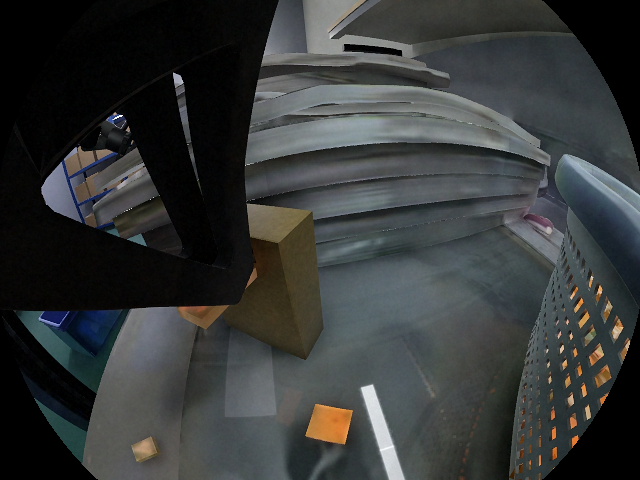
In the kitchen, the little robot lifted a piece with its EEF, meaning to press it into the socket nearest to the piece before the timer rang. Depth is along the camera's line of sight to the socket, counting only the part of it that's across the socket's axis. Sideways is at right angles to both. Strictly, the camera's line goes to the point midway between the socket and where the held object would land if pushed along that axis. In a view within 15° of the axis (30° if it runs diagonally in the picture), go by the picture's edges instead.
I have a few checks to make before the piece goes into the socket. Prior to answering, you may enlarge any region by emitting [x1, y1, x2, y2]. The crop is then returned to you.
[190, 210, 340, 360]
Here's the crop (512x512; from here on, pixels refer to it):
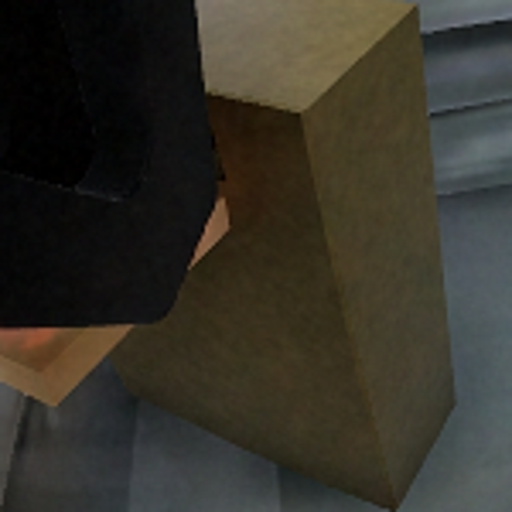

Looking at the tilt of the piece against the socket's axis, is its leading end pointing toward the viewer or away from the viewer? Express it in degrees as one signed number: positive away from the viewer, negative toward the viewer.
11

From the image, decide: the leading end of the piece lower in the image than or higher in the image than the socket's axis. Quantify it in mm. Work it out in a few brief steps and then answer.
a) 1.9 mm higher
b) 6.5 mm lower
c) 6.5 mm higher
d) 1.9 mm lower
Leading end at (183, 203), socket at (164, 138)
Gap along the axis ≈ 2.2 mm
Pushed straight in, it lands at (195, 191)
Its miss has a component of 60.6 px toward the bottom of the picture
Scale that way ≈ 9.37 px/mm
Offset = 60.6 / 9.37 = 6.5 mm
Answer: b

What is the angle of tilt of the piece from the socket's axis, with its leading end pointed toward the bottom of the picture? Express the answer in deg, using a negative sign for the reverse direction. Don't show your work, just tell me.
2

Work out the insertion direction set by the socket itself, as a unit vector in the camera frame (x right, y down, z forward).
[0.41, -0.51, 0.76]

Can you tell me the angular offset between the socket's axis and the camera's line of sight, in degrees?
57 degrees
